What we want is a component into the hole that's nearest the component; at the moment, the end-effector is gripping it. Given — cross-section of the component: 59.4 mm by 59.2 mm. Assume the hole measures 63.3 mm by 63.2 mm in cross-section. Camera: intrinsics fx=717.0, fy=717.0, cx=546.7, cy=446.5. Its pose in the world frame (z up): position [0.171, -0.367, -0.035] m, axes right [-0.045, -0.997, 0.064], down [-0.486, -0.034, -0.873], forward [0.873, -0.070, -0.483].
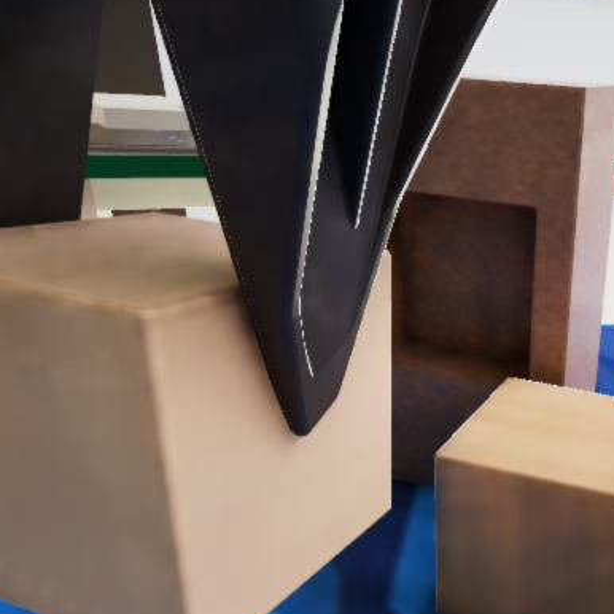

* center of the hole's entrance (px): x=446, y=291
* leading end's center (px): x=277, y=364
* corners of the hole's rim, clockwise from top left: x=360, y=184, x=537, y=207, x=528, y=392, x=371, y=361
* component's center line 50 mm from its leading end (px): x=78, y=445
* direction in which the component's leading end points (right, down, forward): [0.33, -0.37, 0.87]
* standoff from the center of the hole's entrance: 94.6 mm
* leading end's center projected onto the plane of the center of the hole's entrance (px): x=460, y=268
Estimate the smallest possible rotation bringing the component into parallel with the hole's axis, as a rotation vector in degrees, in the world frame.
[-2, -4, 0]
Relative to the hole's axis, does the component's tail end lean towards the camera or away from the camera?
towards
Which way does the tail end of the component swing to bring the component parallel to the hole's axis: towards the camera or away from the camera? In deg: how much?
away, 2°
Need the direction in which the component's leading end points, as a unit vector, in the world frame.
[0.92, -0.38, -0.07]
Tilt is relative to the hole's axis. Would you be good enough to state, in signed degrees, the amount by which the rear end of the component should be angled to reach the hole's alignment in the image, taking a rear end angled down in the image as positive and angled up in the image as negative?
+4°
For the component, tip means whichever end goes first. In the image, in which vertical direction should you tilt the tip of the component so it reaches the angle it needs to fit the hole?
Up
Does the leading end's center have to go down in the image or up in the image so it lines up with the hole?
down
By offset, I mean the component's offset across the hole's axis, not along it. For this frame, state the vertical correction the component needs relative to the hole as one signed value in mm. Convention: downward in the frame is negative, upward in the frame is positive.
-4.5 mm
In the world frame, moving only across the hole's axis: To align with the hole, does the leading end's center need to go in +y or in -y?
+y
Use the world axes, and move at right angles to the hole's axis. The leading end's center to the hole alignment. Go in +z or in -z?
-z
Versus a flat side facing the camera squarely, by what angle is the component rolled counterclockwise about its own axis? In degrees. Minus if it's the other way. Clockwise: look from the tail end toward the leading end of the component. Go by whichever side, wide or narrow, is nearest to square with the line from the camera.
-28
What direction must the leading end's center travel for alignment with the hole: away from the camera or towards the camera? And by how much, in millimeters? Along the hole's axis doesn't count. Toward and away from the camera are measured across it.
away, 9.1 mm
